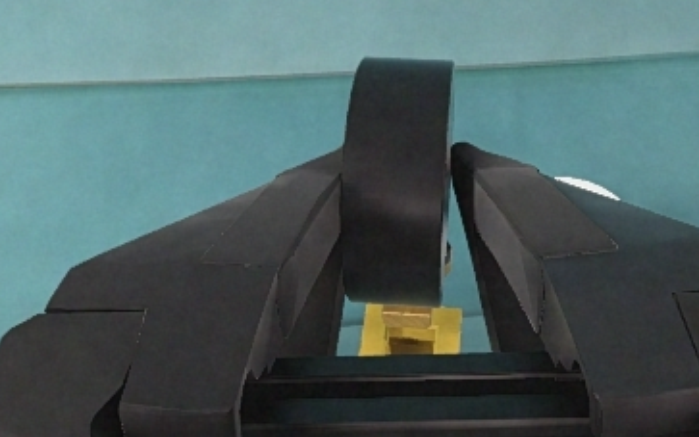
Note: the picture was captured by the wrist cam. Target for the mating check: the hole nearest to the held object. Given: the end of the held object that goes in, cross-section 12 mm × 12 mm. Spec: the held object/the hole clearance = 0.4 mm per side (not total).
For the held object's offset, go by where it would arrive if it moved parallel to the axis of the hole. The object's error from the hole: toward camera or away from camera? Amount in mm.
Away from camera, 4 mm.
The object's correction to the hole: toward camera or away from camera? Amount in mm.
Toward camera, 4 mm.
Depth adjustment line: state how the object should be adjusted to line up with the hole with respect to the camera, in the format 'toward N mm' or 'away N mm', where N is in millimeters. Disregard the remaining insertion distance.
toward 4 mm
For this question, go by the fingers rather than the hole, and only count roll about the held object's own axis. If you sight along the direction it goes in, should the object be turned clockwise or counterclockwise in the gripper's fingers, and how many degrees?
Counterclockwise, 6 degrees
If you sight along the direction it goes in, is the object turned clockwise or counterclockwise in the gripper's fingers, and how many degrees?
Clockwise, 6 degrees
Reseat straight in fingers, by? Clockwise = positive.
-6°
